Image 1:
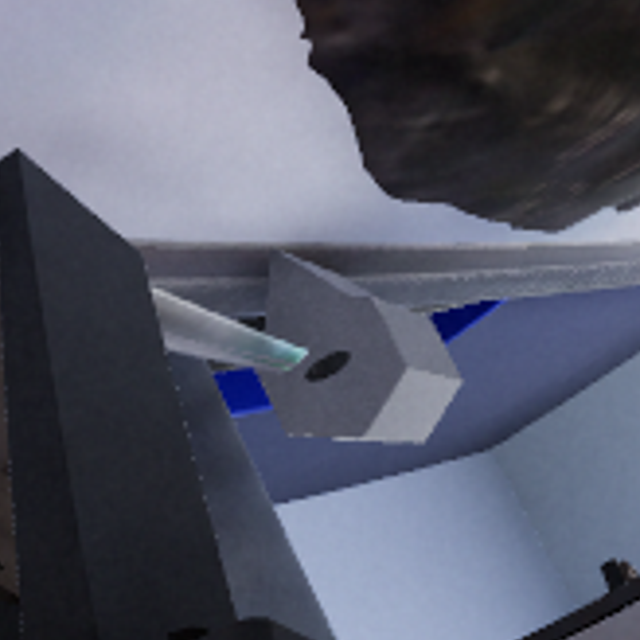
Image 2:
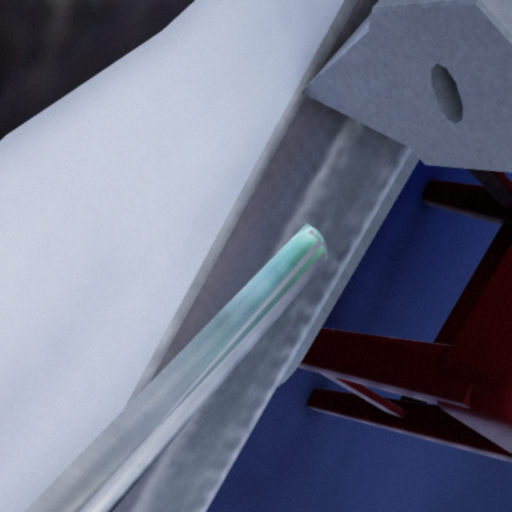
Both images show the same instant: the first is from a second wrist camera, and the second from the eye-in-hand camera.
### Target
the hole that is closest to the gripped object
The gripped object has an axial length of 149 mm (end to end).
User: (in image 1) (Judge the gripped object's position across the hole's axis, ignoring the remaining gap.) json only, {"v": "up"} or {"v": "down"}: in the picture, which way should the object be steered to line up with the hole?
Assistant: {"v": "up"}
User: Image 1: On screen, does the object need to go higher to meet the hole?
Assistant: Yes
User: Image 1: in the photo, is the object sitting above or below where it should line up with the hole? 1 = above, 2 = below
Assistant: 2
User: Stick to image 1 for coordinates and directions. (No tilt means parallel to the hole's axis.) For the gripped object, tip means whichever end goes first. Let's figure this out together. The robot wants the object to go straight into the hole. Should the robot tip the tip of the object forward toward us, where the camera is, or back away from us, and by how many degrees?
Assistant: Back away from us, 4 degrees.
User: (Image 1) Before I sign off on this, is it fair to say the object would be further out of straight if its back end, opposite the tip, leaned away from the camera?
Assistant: Yes
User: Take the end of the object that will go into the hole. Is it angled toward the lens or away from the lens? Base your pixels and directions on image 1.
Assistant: Toward the lens
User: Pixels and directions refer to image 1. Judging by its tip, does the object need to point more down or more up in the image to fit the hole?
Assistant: up
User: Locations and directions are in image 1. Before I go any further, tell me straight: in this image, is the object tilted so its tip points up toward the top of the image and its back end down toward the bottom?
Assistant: No
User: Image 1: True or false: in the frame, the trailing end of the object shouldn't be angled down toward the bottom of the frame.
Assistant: False
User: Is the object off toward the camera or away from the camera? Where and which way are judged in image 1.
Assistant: toward the camera
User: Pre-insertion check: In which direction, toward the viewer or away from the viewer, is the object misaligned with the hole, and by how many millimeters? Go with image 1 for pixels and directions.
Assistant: Toward the viewer, 4.8 mm
